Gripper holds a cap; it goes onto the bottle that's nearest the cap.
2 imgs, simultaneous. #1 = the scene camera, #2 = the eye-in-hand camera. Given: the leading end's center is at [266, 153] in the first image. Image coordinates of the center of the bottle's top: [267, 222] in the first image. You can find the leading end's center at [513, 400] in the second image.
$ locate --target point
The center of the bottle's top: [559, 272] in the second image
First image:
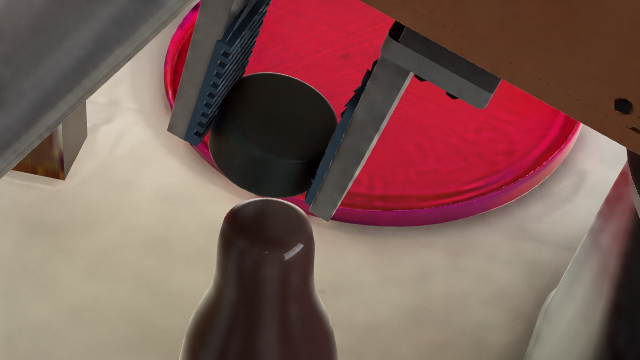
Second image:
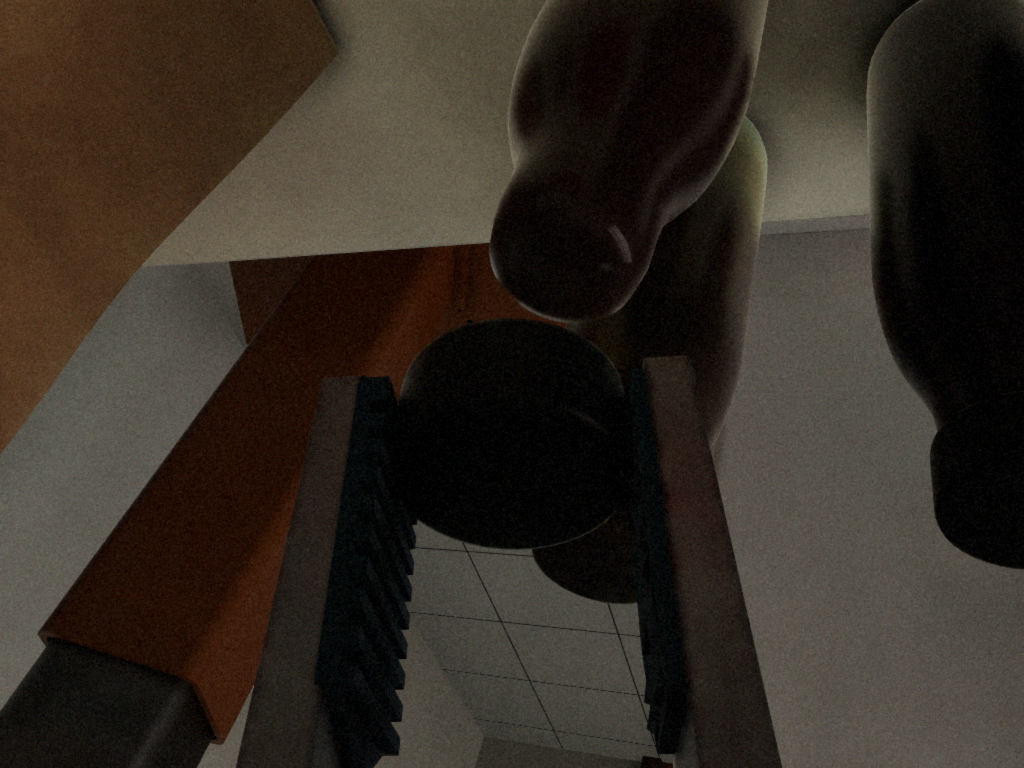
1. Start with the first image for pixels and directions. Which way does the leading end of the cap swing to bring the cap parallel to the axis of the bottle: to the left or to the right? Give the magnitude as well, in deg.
Right, 13°
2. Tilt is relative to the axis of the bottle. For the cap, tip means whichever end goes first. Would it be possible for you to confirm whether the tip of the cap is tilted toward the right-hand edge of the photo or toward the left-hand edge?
It is tilted toward the left-hand edge.
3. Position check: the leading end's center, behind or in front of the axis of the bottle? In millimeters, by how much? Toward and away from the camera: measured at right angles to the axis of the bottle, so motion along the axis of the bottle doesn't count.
In front, 2 mm
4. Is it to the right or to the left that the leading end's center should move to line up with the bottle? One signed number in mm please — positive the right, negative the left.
1
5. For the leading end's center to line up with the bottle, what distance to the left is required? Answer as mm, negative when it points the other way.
-1
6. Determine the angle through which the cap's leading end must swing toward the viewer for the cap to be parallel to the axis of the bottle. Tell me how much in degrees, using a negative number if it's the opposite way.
6
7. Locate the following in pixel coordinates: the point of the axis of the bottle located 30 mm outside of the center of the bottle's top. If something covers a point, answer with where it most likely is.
[272, 138]
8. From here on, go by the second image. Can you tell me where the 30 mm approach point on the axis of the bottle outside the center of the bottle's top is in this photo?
[507, 402]
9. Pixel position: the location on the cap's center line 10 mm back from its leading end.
[510, 454]
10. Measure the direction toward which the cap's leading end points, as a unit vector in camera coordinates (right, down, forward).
[0.03, -0.70, 0.71]
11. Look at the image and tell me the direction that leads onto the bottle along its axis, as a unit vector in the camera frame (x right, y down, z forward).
[0.27, -0.68, 0.68]
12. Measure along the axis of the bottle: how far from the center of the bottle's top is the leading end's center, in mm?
27 mm
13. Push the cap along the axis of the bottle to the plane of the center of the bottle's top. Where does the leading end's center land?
[557, 285]
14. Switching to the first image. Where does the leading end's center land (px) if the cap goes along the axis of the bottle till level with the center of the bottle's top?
[262, 227]
